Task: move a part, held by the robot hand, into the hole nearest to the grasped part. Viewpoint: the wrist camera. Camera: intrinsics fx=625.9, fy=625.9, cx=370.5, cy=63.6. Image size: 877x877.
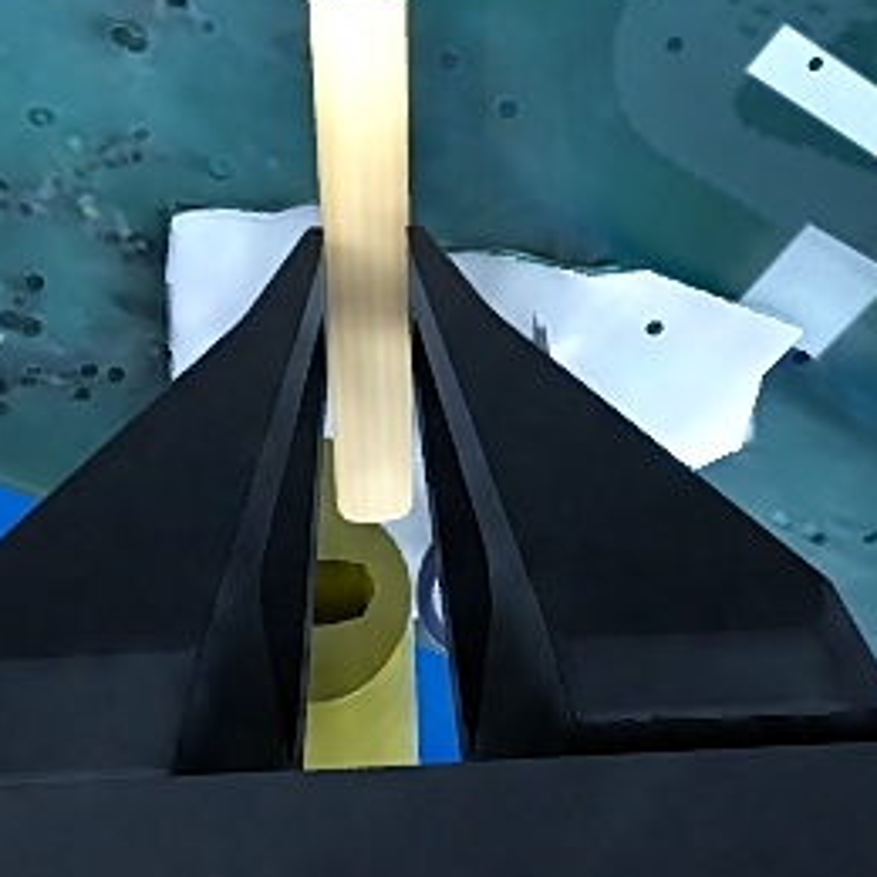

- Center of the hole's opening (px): (323, 591)
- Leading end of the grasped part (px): (375, 510)
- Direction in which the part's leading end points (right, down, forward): [0.03, 0.97, 0.23]
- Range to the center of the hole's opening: 16.5 cm
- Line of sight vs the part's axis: 41°
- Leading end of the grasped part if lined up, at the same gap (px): (316, 530)
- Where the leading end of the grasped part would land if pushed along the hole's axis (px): (378, 570)
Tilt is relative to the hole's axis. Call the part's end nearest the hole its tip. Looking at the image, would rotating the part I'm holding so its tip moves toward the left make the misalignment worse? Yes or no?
Yes
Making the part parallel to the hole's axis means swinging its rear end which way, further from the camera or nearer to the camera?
Nearer
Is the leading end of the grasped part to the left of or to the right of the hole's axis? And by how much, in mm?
11.7 mm right
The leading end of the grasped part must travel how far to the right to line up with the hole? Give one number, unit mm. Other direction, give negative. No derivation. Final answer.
-11.7
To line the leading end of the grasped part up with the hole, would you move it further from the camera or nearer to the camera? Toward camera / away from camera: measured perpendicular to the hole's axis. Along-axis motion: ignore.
Nearer
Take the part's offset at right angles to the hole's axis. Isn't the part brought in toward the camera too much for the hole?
No
